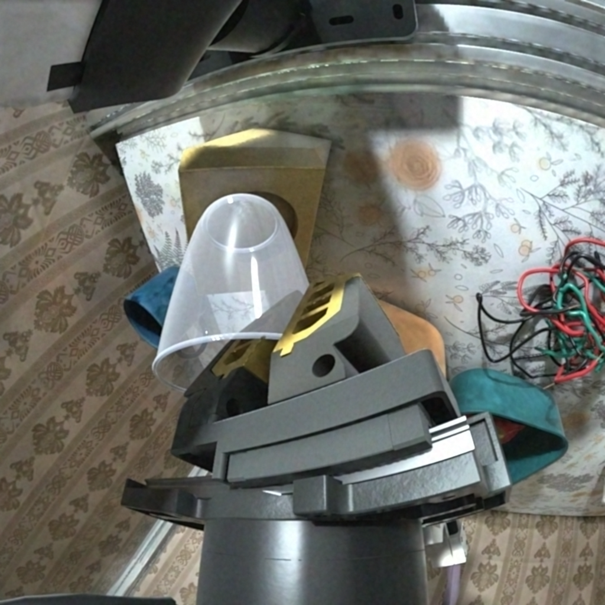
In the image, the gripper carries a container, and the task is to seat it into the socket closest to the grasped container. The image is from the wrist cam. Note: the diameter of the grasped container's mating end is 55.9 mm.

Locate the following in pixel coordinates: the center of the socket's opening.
(253, 229)
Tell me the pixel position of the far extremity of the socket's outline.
(257, 261)
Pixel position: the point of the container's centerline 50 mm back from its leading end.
(241, 291)
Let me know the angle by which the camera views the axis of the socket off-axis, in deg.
38°
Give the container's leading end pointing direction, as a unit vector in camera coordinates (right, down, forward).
[-0.13, -0.85, 0.52]
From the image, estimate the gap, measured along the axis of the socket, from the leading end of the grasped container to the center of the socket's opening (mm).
4 mm
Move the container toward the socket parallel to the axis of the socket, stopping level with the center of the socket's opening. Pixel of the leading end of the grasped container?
(240, 220)
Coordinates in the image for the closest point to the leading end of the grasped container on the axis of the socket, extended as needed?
(254, 233)
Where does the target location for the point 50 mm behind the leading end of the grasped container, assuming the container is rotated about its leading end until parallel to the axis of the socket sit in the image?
(247, 284)
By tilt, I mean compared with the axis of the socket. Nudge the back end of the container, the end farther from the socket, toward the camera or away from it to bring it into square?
Toward the camera
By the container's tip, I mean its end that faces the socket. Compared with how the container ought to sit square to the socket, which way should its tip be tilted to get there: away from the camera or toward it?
Away from the camera
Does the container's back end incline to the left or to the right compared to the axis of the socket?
left
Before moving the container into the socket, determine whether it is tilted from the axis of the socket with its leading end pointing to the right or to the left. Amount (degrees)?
right, 4°
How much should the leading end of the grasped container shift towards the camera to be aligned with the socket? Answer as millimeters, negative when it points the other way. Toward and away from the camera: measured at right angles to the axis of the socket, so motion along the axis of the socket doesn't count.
-9
